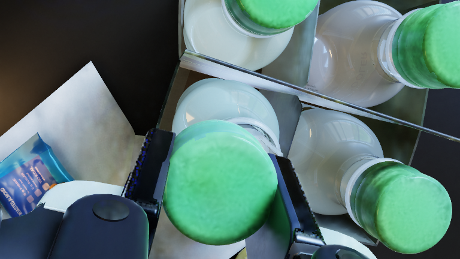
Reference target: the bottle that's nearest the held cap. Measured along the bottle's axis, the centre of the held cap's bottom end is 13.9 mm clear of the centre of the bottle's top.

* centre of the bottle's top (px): (250, 169)
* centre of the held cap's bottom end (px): (214, 170)
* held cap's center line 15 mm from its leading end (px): (219, 187)
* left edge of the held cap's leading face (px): (161, 172)
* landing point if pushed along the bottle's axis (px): (210, 159)
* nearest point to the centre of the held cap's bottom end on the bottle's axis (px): (258, 182)
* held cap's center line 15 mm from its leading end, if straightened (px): (219, 187)
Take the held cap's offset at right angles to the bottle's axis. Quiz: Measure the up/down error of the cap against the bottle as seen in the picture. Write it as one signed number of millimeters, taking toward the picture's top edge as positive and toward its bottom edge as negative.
+3.3 mm
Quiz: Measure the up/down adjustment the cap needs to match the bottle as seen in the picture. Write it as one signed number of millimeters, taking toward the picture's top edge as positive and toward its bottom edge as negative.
-3.3 mm
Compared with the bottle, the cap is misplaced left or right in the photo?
Left
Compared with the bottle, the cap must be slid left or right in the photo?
Right
